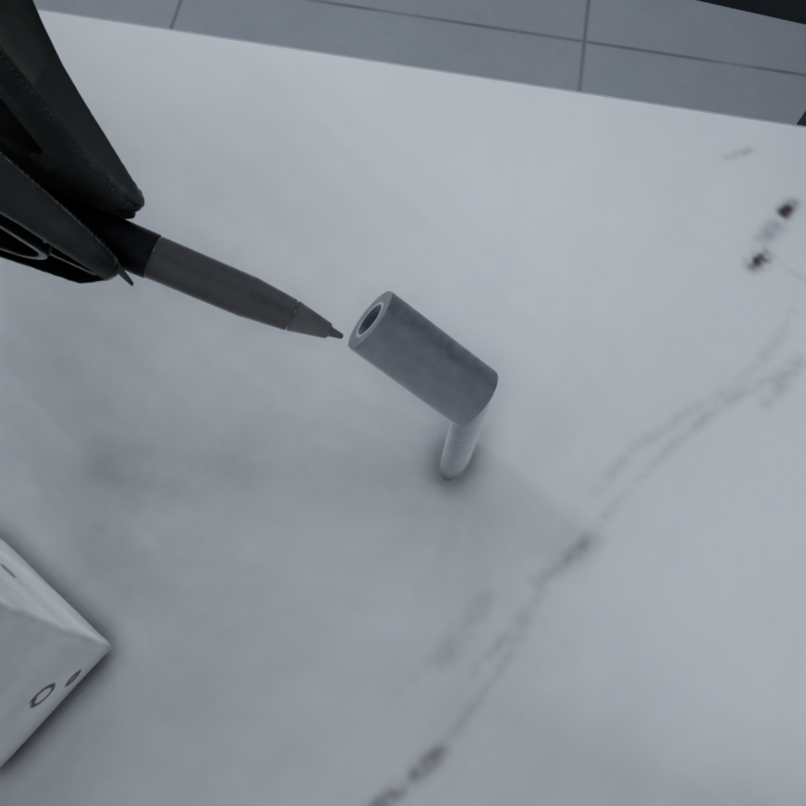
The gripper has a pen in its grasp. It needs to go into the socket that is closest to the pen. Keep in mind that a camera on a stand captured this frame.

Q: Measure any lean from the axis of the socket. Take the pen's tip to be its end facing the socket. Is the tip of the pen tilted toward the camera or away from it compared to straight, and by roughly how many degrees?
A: Toward the camera, 8°

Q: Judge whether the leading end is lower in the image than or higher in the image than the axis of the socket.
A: Lower

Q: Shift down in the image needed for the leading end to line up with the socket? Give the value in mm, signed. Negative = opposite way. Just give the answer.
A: -6.5

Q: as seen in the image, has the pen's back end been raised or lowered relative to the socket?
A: it's been lowered.

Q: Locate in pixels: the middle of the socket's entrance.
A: [369, 319]

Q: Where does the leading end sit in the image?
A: [343, 337]

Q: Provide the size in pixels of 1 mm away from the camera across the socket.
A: 1.2

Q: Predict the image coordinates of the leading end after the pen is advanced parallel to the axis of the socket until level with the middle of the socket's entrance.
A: [353, 344]
